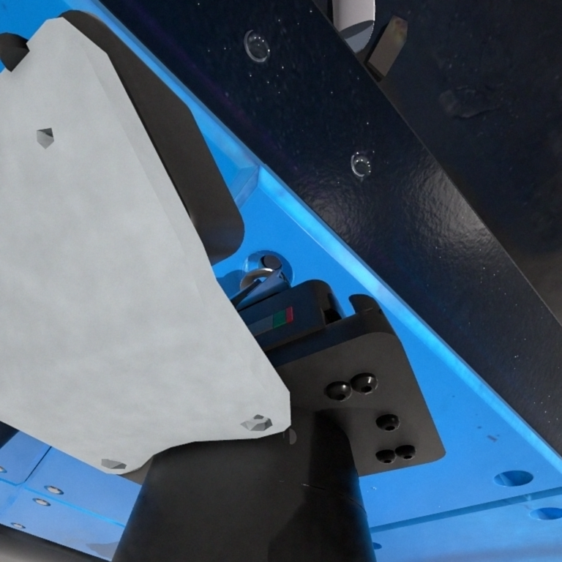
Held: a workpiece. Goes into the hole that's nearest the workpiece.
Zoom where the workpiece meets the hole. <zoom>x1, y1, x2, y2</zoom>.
<zoom>230, 220, 340, 330</zoom>
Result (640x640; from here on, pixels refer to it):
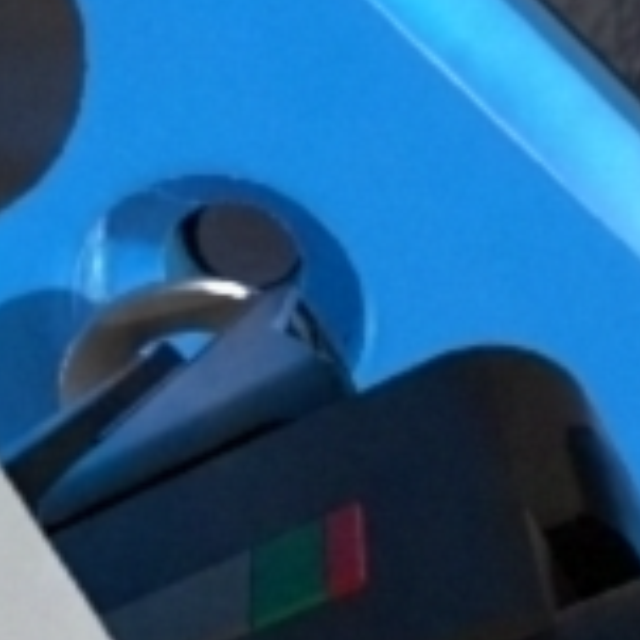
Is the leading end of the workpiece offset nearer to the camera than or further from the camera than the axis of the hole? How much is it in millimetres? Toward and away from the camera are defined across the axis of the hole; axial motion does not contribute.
nearer, 2.0 mm
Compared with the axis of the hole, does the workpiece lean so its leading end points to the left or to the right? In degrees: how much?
left, 17°
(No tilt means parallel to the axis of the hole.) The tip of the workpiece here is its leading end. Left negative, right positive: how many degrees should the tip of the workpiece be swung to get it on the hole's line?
17°
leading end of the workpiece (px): (187, 382)
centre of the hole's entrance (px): (215, 316)
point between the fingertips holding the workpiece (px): (235, 365)
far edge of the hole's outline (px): (173, 434)
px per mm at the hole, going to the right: 7.4
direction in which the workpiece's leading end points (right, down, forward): [-0.17, -0.55, 0.81]
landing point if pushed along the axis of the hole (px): (215, 302)
